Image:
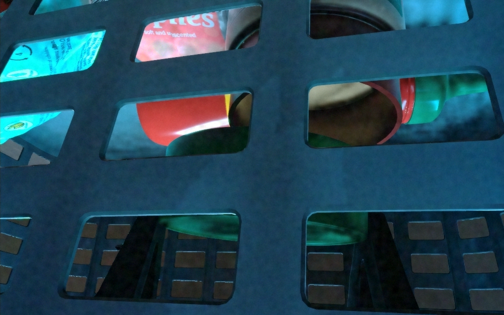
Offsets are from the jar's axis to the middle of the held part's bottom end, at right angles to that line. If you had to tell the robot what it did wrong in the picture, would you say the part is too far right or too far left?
I'd say it's too far left.

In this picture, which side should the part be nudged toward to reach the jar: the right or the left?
It should be nudged toward the right.

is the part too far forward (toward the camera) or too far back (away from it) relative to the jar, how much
too far back, 2.9 mm

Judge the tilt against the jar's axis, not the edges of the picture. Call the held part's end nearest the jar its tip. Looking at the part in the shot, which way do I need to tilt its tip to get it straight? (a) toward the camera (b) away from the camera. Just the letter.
b

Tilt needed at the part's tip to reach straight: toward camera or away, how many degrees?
Away, 7°
